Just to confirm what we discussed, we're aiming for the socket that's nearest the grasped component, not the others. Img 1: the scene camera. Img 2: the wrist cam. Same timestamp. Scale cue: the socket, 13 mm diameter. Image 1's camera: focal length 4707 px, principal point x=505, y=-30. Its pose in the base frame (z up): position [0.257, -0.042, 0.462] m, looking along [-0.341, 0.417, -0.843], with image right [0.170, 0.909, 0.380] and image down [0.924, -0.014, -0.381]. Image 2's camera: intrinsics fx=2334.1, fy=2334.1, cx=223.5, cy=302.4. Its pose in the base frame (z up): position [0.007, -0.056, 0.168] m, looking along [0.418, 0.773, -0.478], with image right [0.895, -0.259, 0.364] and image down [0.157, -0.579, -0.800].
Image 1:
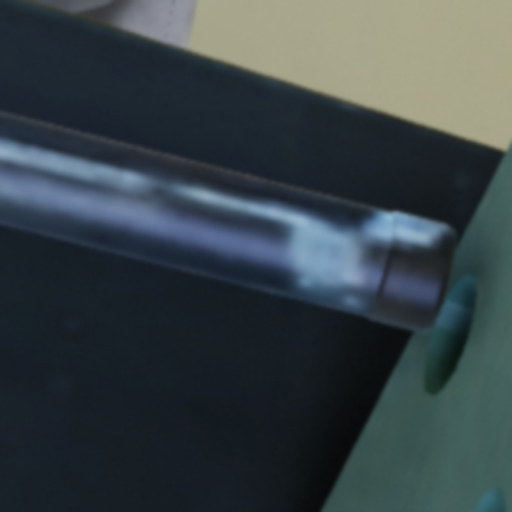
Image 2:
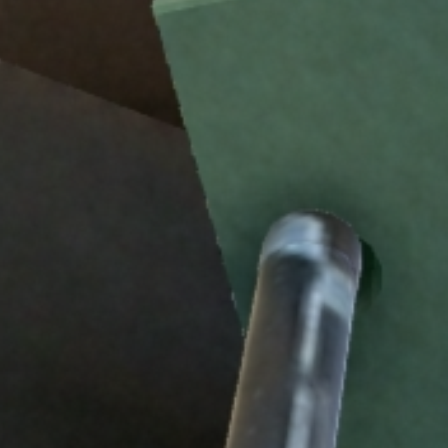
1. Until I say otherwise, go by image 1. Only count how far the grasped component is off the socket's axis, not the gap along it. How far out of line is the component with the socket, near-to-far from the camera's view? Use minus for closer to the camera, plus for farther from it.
-3 mm
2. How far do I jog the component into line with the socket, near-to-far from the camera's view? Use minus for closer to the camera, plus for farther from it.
+3 mm
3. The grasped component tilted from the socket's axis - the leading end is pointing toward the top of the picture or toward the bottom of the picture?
up
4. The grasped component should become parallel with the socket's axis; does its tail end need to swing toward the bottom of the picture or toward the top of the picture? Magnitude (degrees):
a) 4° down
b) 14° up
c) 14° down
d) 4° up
d
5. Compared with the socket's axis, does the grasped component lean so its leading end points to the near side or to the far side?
near side
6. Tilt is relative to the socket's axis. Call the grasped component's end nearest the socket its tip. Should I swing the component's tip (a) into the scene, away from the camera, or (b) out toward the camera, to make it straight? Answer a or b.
a
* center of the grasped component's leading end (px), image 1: x=442, y=280
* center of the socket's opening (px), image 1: x=449, y=335
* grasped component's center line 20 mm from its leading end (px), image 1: x=249, y=231
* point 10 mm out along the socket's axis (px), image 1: x=358, y=305
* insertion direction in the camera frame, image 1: [0.91, 0.32, 0.26]
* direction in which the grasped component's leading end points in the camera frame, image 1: [0.96, 0.25, 0.15]
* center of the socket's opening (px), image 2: x=326, y=276
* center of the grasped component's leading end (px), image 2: x=313, y=246
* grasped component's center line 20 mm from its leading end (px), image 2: x=295, y=356
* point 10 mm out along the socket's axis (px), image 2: x=321, y=319
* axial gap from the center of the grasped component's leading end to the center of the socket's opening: 3 mm
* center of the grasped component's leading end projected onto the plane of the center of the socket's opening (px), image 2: x=314, y=233
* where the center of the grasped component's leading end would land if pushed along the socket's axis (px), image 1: x=473, y=290
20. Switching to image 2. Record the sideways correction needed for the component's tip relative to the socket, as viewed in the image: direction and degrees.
Left, 2°
